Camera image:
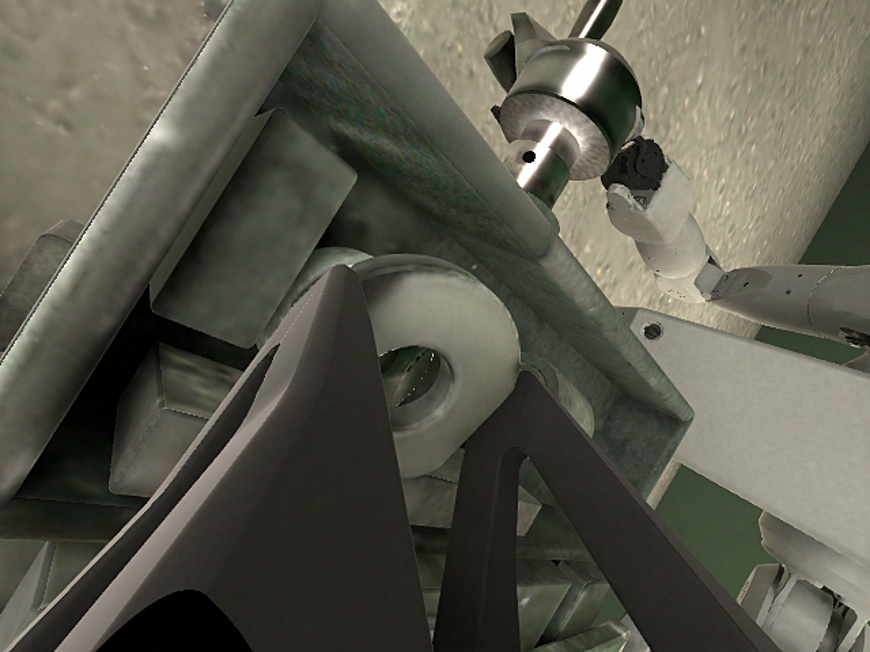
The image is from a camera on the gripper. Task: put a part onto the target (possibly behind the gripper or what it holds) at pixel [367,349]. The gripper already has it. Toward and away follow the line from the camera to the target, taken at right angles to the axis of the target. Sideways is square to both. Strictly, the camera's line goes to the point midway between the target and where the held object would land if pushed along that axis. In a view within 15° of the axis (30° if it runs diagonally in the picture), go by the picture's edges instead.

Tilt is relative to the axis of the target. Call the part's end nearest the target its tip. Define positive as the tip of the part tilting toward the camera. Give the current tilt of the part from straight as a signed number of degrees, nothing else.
-7
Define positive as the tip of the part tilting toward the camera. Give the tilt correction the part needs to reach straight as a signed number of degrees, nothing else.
7
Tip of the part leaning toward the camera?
No
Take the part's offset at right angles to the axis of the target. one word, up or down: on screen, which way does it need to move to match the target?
down
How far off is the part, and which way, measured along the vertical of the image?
0.8 mm toward the top
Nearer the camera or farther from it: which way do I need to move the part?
Farther from it.
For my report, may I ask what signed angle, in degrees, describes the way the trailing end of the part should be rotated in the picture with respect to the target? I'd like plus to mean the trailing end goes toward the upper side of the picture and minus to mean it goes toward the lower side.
+16°
